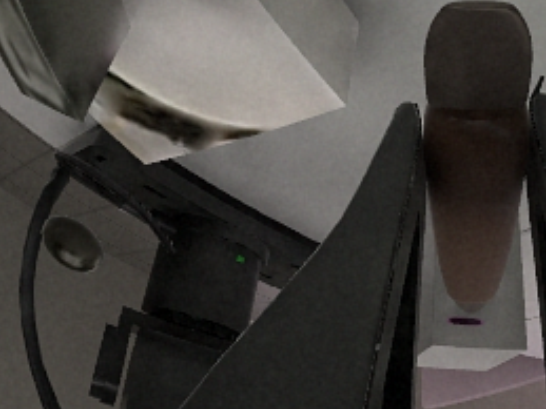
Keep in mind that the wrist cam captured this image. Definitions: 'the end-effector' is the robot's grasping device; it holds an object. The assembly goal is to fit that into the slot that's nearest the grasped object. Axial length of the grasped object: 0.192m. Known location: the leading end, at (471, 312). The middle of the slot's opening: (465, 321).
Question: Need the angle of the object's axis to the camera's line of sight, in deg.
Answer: 10.7°

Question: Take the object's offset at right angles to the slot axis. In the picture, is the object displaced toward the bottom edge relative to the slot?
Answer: No

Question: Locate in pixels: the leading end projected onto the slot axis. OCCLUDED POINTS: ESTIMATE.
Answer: (469, 318)

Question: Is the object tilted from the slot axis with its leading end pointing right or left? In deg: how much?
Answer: right, 17.1°

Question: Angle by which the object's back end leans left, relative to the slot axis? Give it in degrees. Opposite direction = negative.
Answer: 17.1

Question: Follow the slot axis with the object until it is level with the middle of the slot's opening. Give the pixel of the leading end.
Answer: (467, 315)

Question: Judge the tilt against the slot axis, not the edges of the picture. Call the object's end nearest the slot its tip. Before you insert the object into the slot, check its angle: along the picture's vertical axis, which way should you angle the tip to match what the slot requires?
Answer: Down

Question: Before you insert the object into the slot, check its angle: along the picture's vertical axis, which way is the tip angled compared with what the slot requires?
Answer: Up

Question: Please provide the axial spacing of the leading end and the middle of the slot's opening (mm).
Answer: 5.1 mm

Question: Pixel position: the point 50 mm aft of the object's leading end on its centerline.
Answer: (472, 286)
